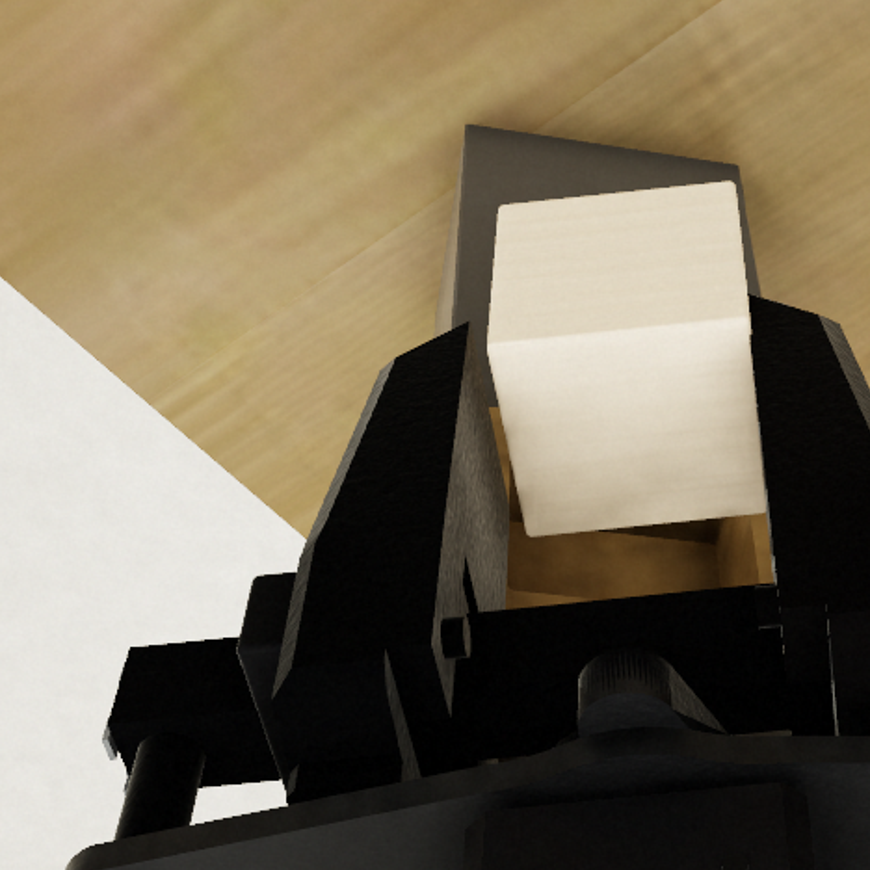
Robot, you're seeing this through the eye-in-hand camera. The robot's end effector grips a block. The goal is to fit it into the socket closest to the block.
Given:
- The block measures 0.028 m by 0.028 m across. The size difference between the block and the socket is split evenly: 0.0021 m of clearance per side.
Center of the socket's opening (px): (632, 517)
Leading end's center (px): (645, 448)
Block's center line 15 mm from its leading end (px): (630, 350)
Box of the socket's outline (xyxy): [507, 426, 764, 616]
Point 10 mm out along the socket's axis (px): (647, 458)
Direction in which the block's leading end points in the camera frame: [0.09, 0.79, 0.61]
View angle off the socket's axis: 50.4°
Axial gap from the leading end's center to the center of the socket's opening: 18.3 mm
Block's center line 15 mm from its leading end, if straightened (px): (670, 348)
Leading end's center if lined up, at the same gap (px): (660, 406)
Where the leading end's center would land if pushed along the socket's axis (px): (617, 560)

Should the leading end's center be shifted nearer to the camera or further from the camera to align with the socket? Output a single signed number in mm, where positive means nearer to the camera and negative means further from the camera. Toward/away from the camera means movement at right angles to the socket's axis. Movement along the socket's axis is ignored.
-8.9

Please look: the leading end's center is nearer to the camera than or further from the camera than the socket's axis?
Nearer

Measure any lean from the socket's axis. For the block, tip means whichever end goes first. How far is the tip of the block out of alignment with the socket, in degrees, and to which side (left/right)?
17.1 degrees, right

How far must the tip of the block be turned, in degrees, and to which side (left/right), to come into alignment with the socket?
17.1 degrees, left

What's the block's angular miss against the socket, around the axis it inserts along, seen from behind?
1.5 degrees clockwise

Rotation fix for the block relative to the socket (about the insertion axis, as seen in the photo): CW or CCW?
CCW

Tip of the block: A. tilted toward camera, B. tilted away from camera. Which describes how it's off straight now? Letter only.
B

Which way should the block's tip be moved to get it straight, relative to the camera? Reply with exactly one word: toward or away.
toward

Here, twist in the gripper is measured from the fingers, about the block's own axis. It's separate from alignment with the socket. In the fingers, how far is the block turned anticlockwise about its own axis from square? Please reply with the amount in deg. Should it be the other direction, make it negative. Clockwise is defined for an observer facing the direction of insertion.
-0.1
